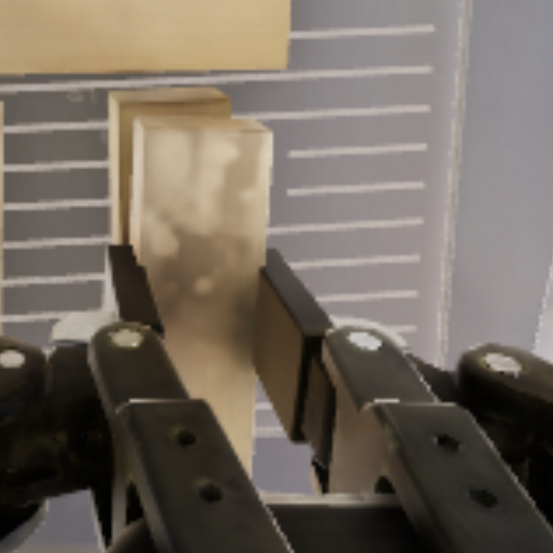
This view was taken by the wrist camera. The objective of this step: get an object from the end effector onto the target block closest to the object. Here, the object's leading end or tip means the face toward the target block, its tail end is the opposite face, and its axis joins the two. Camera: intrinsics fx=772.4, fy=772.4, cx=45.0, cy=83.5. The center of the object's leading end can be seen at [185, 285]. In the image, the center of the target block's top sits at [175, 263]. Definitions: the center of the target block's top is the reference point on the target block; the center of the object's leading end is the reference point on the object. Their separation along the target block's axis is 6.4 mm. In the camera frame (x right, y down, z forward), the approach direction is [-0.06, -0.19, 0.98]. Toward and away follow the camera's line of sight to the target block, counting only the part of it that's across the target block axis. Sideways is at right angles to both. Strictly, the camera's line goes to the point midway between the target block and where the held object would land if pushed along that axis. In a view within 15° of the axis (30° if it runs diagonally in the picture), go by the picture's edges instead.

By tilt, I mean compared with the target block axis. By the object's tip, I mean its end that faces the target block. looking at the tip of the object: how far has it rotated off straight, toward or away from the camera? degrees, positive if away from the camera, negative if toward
+4°
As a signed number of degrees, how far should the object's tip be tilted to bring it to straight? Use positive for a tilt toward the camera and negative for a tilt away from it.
+4°
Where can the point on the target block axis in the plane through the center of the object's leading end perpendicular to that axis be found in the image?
[182, 275]
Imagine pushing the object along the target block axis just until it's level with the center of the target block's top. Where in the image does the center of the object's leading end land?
[178, 273]
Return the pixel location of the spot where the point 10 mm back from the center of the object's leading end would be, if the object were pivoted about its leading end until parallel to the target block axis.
[196, 307]
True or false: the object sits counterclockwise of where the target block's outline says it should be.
False.
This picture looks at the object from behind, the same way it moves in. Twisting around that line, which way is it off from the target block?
Clockwise.
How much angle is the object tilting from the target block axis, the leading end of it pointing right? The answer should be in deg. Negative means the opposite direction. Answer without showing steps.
1
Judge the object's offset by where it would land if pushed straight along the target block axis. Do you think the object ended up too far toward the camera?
No
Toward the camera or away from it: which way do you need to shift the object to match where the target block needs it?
Toward
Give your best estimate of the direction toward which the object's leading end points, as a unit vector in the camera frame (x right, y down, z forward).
[-0.02, -0.13, 0.99]
